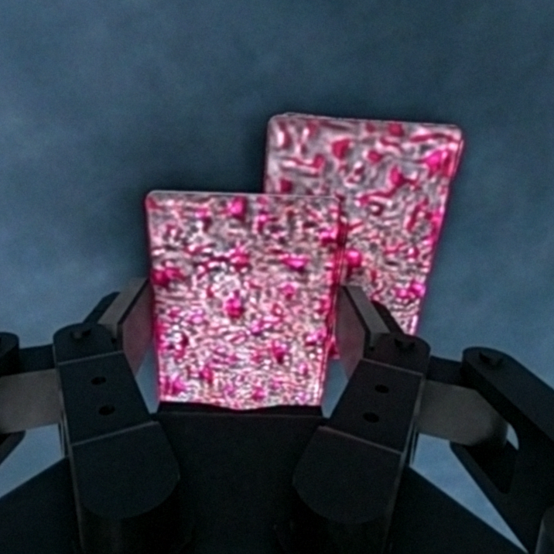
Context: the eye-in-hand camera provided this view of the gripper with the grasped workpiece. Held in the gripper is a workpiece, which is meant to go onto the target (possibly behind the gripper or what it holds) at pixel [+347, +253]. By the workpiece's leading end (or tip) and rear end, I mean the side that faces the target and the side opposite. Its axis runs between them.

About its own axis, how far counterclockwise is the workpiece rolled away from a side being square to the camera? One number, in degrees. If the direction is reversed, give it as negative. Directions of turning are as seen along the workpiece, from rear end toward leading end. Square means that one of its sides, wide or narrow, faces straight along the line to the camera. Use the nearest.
-1
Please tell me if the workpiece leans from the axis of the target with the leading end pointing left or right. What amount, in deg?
right, 1 deg
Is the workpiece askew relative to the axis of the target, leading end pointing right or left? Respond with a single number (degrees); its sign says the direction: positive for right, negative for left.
1
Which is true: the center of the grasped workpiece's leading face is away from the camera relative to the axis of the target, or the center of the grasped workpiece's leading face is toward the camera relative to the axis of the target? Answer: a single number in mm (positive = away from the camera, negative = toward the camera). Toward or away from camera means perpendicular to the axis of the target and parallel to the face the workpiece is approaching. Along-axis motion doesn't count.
20.7
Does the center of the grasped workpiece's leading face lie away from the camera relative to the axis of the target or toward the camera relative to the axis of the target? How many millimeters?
away, 20.7 mm
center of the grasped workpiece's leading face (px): [248, 323]
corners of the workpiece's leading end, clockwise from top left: [158, 204], [350, 214], [319, 416], [166, 411]
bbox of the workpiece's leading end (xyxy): [158, 204, 350, 416]
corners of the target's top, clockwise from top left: [267, 114], [467, 125], [408, 360], [251, 355]
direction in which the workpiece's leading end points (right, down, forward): [-0.01, -0.41, 0.91]
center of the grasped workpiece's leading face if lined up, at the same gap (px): [348, 256]
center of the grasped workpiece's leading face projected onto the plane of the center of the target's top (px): [248, 320]
